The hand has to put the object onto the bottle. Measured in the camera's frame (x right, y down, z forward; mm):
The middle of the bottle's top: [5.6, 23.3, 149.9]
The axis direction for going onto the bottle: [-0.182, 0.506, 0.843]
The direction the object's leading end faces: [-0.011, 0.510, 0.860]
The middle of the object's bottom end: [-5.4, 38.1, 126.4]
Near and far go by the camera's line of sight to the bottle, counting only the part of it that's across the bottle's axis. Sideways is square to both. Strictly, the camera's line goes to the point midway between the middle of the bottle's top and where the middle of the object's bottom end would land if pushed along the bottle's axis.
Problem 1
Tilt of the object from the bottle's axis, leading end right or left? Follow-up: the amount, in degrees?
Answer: 8.5° right

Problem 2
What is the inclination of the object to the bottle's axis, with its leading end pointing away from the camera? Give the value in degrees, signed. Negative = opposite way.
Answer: 5.1

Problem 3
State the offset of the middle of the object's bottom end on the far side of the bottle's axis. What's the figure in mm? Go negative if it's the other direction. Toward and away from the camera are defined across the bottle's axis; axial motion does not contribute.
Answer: -28.0
